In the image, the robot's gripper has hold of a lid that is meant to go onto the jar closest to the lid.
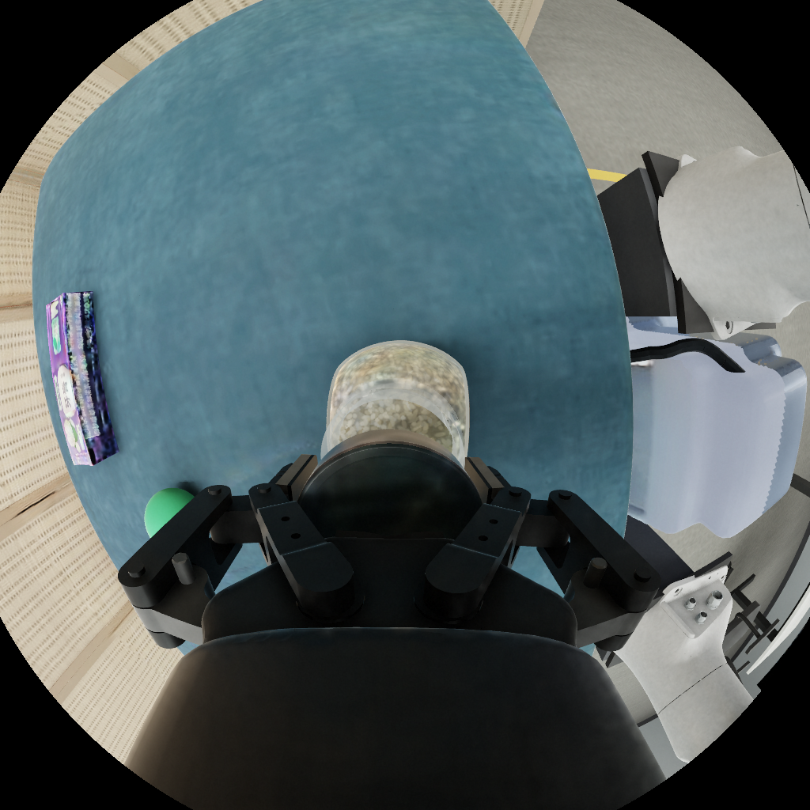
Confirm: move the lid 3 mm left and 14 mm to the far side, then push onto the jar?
Not yet. That move goes the wrong way. Swing the lid's tail end 4° left and 7° to the far side, pivoting on its leading end. Move the lid 3 mm left and 14 mm to the near side. Then push it straight on.

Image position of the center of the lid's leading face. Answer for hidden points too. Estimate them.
(389, 511)

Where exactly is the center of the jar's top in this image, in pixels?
(391, 463)

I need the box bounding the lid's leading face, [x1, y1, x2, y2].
[306, 429, 472, 576]

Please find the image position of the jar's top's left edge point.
(320, 449)

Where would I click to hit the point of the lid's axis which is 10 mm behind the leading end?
(389, 523)

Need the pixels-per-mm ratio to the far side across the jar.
2.2

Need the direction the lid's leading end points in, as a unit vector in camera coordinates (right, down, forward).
[-0.05, -0.12, 0.99]

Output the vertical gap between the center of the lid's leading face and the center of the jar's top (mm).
15

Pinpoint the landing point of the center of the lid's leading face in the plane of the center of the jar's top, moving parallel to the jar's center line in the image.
(392, 492)

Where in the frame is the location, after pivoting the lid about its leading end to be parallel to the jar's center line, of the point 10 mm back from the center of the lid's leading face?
(387, 525)
